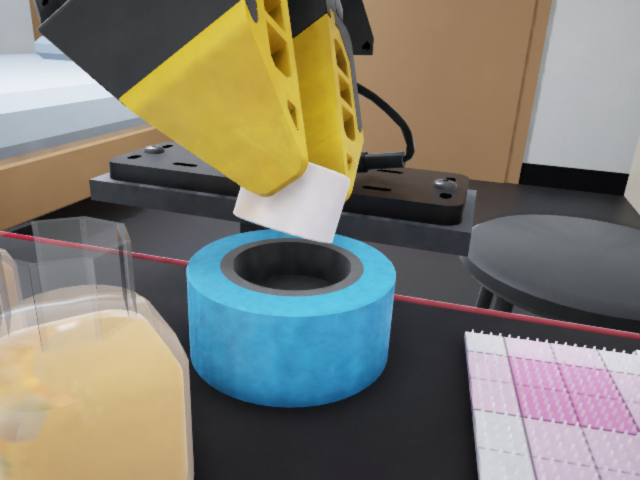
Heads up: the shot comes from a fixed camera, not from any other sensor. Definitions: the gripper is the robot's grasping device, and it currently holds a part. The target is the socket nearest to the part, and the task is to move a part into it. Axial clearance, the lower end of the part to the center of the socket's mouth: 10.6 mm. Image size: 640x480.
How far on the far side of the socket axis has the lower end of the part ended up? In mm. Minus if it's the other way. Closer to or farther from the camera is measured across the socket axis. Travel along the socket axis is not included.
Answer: -0.5

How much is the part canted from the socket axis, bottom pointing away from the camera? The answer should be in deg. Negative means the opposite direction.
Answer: -17

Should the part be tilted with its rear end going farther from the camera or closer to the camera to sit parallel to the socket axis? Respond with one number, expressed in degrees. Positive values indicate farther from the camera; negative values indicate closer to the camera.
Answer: -17

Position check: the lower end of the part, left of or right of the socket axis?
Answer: left

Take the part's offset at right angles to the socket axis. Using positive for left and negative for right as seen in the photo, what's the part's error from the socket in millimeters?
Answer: +3.0 mm

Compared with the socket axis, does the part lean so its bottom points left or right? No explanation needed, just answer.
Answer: left

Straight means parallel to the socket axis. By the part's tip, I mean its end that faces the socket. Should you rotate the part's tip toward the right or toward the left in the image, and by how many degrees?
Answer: Toward the right, 15°

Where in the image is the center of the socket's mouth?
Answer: (292, 263)

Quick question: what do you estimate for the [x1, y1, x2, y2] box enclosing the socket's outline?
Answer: [232, 242, 351, 290]

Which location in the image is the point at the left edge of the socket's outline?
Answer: (232, 262)

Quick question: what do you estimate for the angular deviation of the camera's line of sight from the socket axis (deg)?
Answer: 66°

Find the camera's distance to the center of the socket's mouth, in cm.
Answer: 15.5 cm

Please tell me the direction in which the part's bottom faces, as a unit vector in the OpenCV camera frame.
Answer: [-0.29, 0.96, 0.06]

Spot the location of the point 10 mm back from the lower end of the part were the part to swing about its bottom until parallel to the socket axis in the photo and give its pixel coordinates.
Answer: (283, 194)
